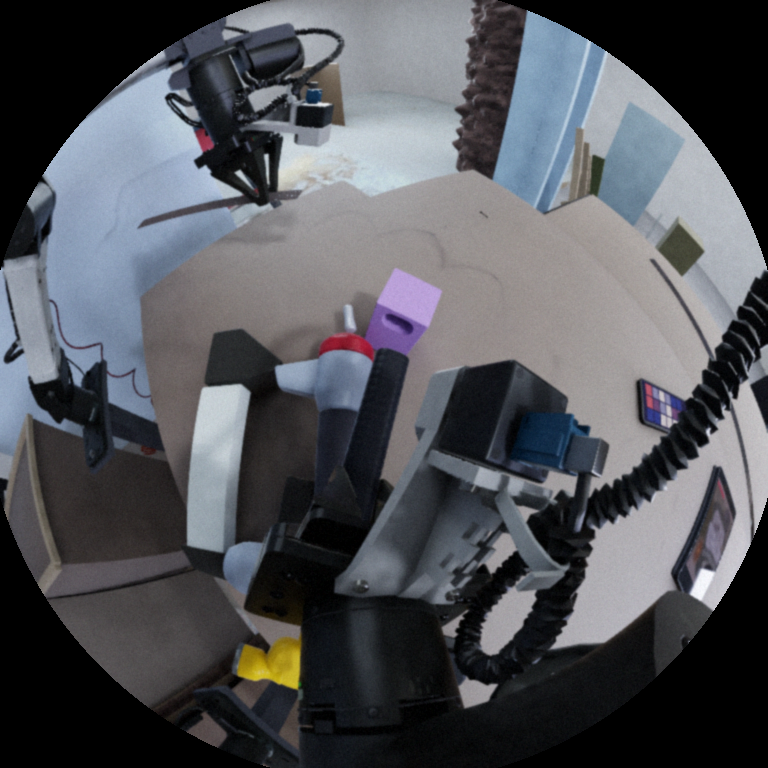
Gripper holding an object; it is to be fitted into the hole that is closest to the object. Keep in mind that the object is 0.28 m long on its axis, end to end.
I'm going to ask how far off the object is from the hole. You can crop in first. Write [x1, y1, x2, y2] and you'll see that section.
[300, 290, 520, 510]
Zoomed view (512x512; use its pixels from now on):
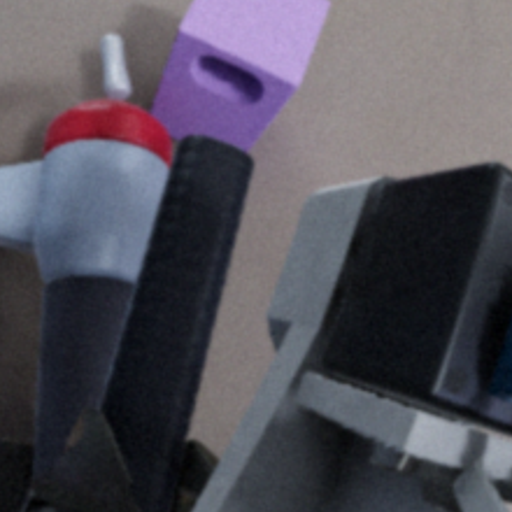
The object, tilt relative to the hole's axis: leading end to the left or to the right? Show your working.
Leading end at (215, 154)
50 mm back along its center line: (182, 275)
If it were straight, that would be at (162, 277)
The difference has a component of 17.0 px to the right
At about 3.0 px/mm, that's 17.0 / 3.0 = 5.7 mm
Its rear end leans asin(5.7 / 50) = 7° that way, so its leading end points to the left
Answer: Left
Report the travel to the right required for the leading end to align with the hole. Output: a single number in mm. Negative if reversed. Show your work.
Leading end at (215, 154), hole at (226, 80)
Gap along the axis ≈ 36.8 mm
Pushed straight in, it lands at (248, 77)
Its miss has a component of 18.7 px to the right
Scale that way ≈ 2.52 px/mm
Offset = 18.7 / 2.52 = 7.4 mm
Answer: -7.4
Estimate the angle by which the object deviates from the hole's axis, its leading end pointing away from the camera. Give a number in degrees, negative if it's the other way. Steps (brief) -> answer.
If it were straight, the object would be seen about 65° from end-on
It's seen about 54° from end-on
Its rear end leans 65 - 54 = 11° nearer to the camera, so its leading end points further from the camera
Answer: 11
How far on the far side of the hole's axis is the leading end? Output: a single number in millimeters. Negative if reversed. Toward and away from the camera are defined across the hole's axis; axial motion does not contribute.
-8.9
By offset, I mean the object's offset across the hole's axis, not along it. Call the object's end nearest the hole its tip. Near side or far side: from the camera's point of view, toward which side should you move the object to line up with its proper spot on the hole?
Far side
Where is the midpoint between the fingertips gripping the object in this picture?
(137, 439)
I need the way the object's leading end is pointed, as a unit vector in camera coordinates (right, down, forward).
[0.23, -0.84, 0.49]
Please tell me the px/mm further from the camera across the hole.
1.3
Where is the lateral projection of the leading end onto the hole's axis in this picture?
(192, 156)
